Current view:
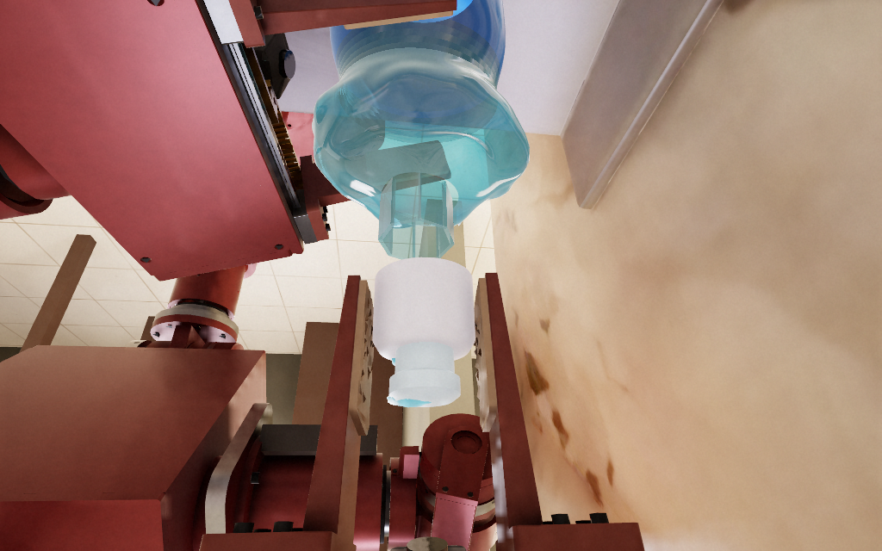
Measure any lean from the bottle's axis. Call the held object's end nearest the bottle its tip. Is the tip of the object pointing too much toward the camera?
Yes
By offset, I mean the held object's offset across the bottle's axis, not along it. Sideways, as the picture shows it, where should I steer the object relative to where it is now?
Further left
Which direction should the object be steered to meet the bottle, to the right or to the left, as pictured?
It should be steered to the left.
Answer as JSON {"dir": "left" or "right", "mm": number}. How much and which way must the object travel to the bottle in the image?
{"dir": "left", "mm": 2}
